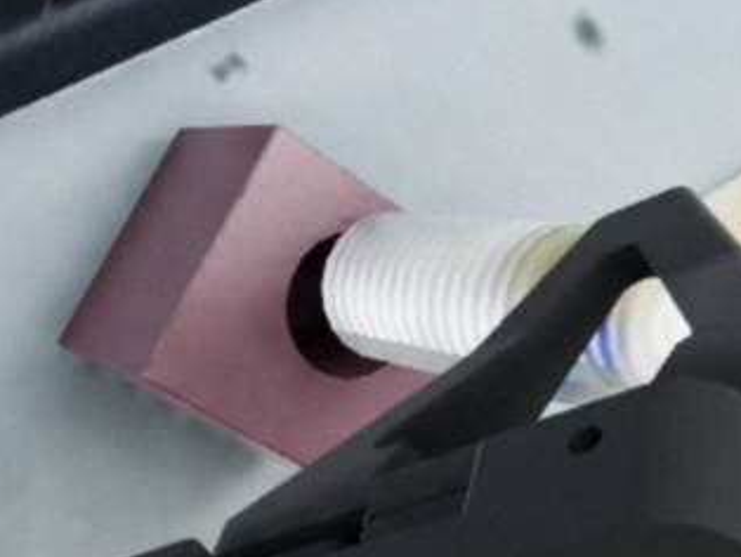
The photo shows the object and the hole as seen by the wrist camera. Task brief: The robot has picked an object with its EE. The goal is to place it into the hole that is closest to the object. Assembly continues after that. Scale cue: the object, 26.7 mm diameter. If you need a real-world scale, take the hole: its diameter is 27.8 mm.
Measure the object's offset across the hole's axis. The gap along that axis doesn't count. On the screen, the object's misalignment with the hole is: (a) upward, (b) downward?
(a) upward
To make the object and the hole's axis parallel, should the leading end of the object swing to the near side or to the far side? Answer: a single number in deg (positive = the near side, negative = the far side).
-1
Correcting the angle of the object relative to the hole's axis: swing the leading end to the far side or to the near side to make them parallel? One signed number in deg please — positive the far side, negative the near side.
1
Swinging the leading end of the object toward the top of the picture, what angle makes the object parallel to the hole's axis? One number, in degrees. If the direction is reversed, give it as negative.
1
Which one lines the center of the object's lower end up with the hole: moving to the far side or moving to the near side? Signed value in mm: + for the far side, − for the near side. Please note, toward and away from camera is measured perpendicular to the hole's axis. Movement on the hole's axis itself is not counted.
-1.8
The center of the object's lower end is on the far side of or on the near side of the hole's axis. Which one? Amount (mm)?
1.8 mm to the far side
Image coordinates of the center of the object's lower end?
x=380, y=285
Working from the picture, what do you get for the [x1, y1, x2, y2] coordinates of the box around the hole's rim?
[286, 231, 416, 378]
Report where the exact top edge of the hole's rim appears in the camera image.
x=366, y=231
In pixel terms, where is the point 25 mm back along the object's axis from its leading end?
x=456, y=296
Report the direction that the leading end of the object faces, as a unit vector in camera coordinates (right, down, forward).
[-0.51, -0.02, 0.86]
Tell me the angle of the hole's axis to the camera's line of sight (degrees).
29
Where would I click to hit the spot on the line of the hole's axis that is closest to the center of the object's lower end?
x=368, y=307
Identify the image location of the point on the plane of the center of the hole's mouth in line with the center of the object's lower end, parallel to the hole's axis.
x=365, y=282
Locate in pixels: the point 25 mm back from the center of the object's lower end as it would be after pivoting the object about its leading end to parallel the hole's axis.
x=454, y=297
